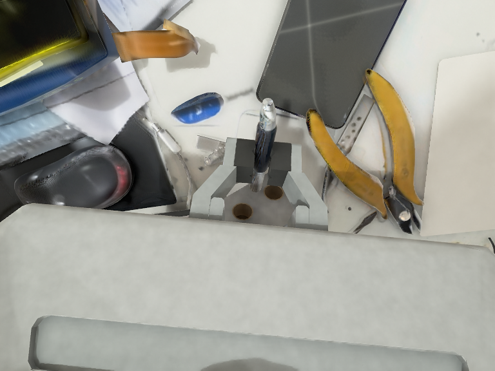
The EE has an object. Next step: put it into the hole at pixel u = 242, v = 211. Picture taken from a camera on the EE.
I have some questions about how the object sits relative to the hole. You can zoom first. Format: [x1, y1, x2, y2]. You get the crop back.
[210, 130, 310, 230]
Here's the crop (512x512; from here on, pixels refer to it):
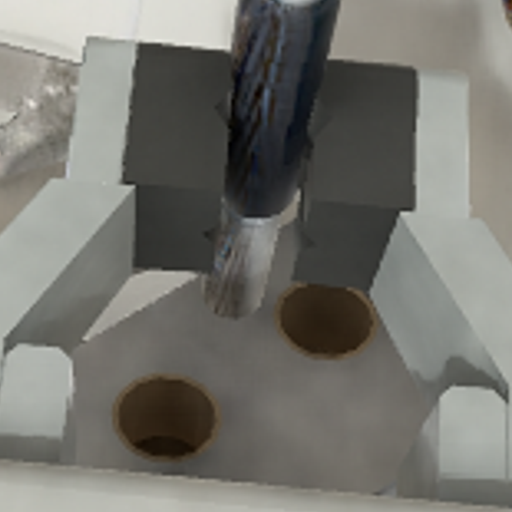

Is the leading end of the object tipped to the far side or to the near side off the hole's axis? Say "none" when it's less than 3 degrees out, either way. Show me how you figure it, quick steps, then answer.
If it were straight, the object would be seen about 33° from end-on
It's seen about 24° from end-on
Its tail end leans 33 - 24 = 9° to the near side, so its leading end points to the far side
Answer: far side

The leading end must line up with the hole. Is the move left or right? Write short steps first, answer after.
Leading end at x=231, y=295, hole at x=166, y=416
Gap along the axis ≈ 14.0 mm
Pushed straight in, it lands at x=224, y=351
Its miss has a component of 51.1 px right
Scale that way ≈ 7.45 px/mm
Offset = 51.1 / 7.45 = 6.9 mm
Answer: left

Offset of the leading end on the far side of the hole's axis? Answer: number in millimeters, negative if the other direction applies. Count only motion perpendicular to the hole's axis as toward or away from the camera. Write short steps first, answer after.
Leading end at x=231, y=295, hole at x=166, y=416
Gap along the axis ≈ 14.0 mm
Pushed straight in, it lands at x=224, y=351
Its miss has a component of 70.9 px to the far side
Scale that way ≈ 6.5 px/mm
Offset = 70.9 / 6.5 = 10.9 mm
Answer: 10.9
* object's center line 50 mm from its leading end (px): x=261, y=85
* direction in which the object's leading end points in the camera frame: [-0.03, 0.42, 0.91]
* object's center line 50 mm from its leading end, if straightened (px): x=266, y=24
